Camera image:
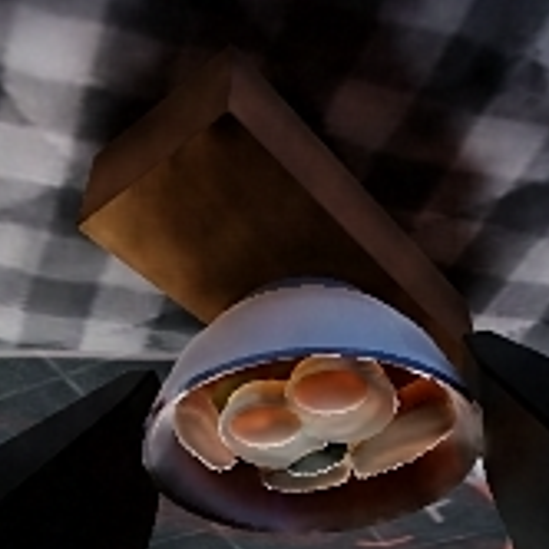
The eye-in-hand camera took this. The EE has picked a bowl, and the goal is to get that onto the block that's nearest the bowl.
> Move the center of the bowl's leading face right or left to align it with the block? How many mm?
0 mm
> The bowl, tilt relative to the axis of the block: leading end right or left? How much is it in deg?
1 degree left
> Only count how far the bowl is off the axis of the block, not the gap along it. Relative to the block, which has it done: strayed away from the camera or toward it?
away
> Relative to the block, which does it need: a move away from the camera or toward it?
toward
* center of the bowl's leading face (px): (304, 326)
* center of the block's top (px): (303, 307)
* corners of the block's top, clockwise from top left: (60, 220), (230, 111), (497, 376), (350, 436)
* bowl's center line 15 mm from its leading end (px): (310, 419)
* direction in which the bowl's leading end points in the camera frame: [-0.03, -0.66, 0.75]
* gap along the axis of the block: 1 mm
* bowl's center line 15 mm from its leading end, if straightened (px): (308, 420)
